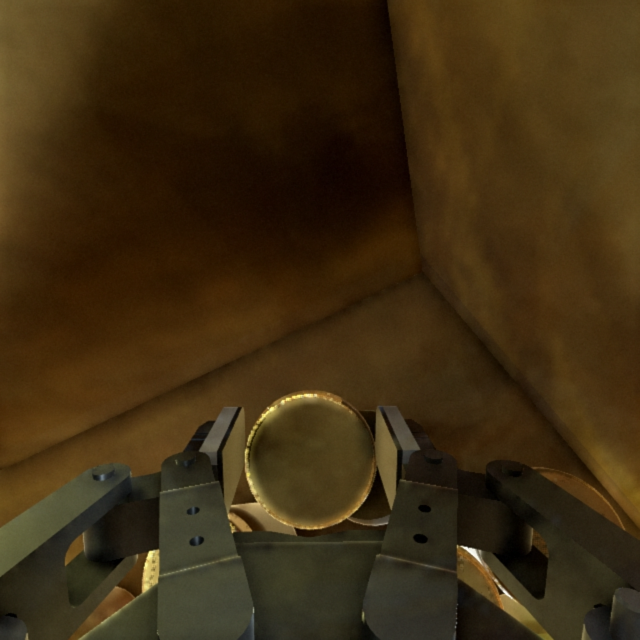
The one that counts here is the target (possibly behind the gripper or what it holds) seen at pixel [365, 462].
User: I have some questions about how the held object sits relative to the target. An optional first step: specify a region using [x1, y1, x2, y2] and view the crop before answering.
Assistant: [170, 300, 490, 620]
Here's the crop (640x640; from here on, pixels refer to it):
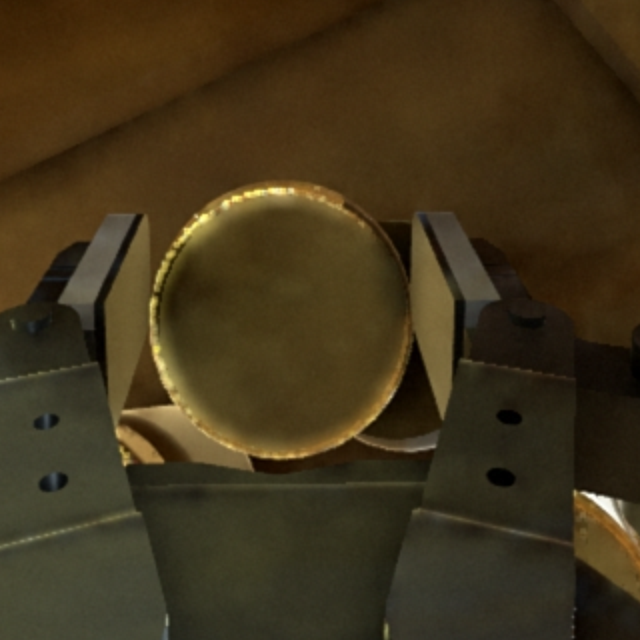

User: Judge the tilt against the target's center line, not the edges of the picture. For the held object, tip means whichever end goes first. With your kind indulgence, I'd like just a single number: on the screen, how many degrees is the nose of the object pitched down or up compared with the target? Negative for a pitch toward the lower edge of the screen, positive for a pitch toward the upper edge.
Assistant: +12°

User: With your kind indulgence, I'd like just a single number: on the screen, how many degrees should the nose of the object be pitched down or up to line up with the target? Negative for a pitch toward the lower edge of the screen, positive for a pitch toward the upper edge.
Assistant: -12°

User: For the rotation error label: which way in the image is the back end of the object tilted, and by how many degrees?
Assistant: Right, 12°

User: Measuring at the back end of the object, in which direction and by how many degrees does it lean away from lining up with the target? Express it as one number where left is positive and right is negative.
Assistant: -12°

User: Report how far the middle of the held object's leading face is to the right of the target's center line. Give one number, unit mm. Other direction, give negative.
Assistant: -19.9

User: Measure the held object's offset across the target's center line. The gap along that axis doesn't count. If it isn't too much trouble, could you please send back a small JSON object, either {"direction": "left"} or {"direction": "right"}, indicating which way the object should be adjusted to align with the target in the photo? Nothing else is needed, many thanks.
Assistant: {"direction": "right"}
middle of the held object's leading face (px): [282, 310]
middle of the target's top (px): [390, 325]
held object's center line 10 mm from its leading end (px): [281, 319]
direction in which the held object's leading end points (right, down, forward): [-0.01, 0.16, 0.99]

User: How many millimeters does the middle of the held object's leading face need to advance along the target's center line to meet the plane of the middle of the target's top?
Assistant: Hard to tell from nearly end-on: roughly 6 to 26 mm. A look from the side would help.
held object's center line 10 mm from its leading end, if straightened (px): [270, 307]
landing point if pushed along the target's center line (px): [296, 314]
